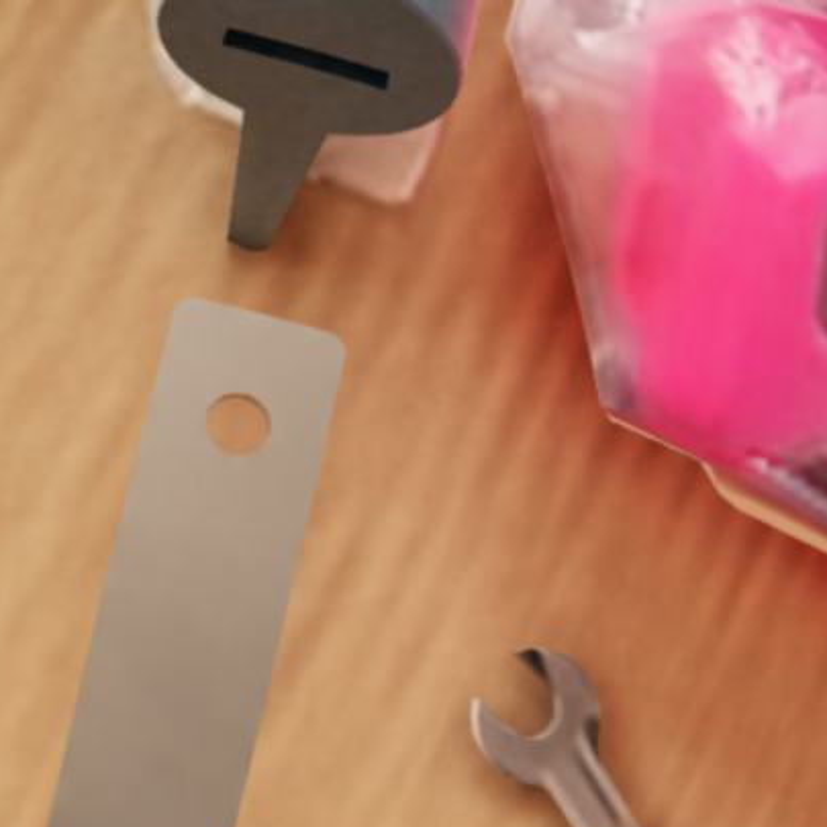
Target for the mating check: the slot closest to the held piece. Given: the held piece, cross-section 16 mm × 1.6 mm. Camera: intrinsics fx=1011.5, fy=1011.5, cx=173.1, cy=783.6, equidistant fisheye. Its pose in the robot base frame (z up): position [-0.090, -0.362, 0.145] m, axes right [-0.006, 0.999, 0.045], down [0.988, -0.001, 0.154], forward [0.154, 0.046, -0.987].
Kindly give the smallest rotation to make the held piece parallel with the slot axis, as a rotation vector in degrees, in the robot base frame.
[1, 4, -1]

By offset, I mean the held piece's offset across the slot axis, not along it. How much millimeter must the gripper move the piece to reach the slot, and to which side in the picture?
2.6 mm to the left

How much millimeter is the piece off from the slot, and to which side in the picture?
2.6 mm to the right

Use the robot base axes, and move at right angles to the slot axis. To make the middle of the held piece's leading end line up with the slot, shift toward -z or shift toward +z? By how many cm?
-z, 0.53 cm

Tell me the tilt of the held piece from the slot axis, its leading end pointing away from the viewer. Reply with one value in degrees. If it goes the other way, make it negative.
+4

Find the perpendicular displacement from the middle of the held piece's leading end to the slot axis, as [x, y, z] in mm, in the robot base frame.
[-0.6, -2.4, -5.3]

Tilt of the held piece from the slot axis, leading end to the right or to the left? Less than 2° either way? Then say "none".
none

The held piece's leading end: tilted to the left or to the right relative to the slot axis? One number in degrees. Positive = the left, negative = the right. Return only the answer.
+1

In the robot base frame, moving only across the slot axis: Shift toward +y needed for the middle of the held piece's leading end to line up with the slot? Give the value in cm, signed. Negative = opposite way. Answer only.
-0.24

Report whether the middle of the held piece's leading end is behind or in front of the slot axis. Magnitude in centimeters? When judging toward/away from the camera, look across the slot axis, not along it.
in front, 0.52 cm
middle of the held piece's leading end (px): [263, 317]
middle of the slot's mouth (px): [306, 57]
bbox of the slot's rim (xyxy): [221, 27, 393, 90]
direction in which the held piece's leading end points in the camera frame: [0.23, -0.97, -0.07]
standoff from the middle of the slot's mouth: 3.29 cm
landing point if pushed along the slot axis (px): [339, 39]
